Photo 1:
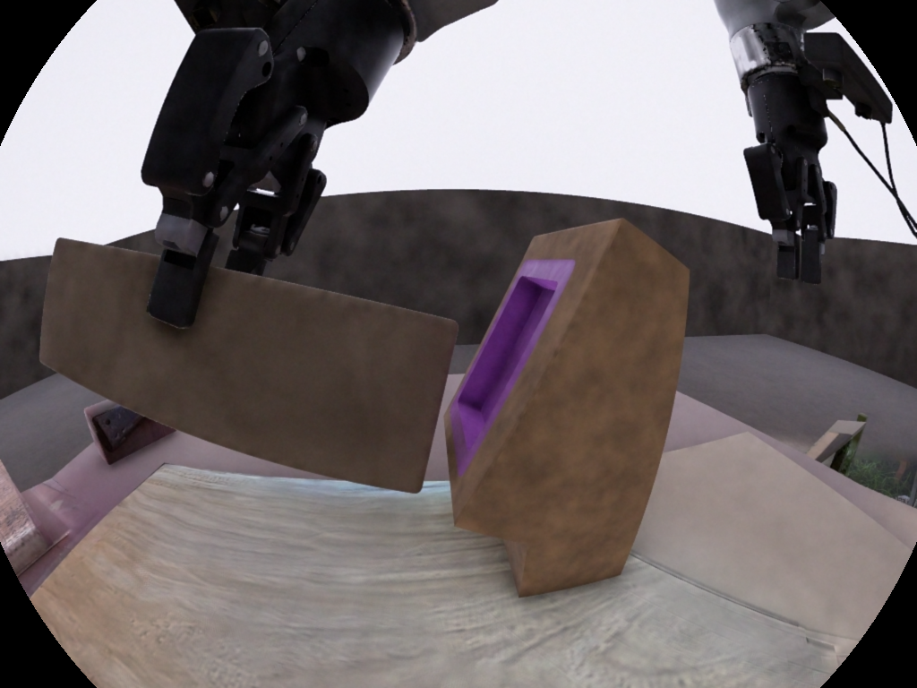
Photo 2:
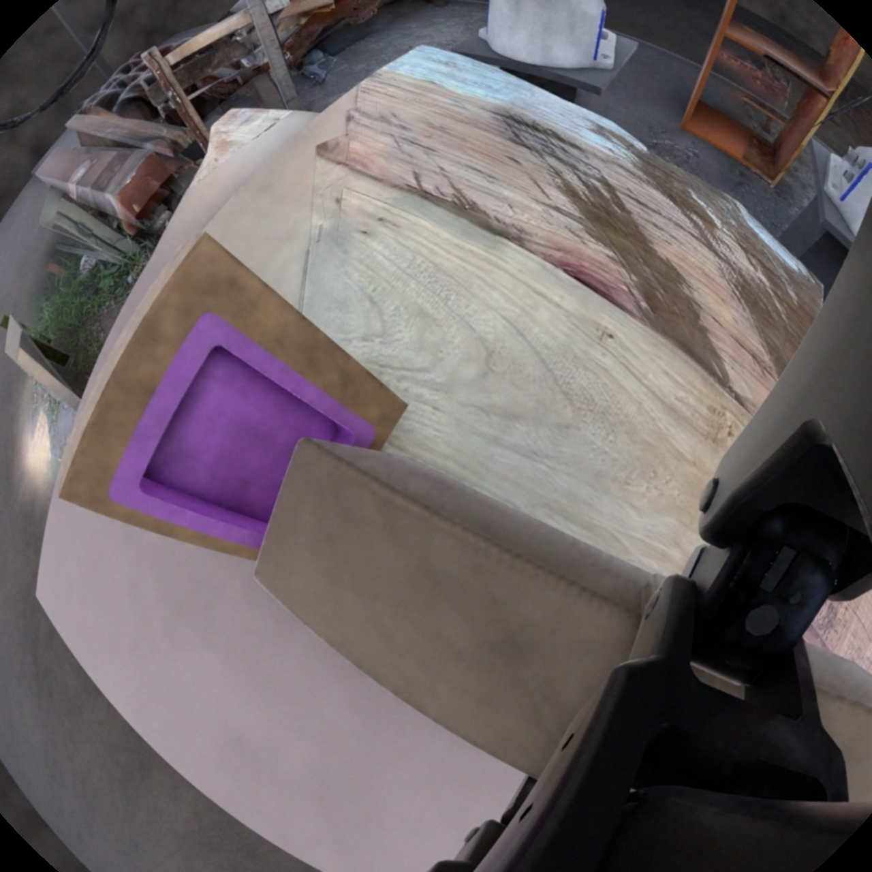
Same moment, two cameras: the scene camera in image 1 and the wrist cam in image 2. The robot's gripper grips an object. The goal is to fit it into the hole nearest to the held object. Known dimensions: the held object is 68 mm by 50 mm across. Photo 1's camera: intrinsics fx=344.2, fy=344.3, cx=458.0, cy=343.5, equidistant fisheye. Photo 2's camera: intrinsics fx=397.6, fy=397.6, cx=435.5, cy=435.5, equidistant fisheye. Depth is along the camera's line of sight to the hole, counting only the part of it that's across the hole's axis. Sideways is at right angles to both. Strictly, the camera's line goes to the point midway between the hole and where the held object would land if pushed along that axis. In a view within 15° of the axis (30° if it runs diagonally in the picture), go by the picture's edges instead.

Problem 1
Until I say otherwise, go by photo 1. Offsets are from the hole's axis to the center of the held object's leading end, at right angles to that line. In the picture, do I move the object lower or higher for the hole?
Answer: Move it higher in the picture.
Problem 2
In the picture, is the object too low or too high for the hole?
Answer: It's too low in the picture.
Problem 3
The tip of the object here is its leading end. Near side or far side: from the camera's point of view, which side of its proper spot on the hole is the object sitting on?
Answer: Far side
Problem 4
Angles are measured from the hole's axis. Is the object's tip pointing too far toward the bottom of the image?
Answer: No
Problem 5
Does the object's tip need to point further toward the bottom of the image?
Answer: Yes
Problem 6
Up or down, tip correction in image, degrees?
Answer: Down 11°
